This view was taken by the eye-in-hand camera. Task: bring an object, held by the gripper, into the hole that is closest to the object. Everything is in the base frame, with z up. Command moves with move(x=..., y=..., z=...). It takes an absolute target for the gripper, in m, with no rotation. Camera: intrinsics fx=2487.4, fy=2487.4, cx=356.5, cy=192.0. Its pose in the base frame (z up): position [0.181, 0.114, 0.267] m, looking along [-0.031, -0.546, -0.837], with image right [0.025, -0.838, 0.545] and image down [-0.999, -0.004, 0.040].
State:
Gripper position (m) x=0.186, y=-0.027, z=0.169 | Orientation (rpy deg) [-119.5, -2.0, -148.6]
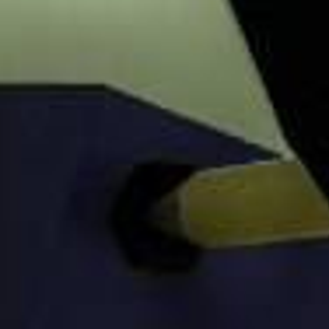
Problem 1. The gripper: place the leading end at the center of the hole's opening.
move(x=0.186, y=-0.030, z=0.168)
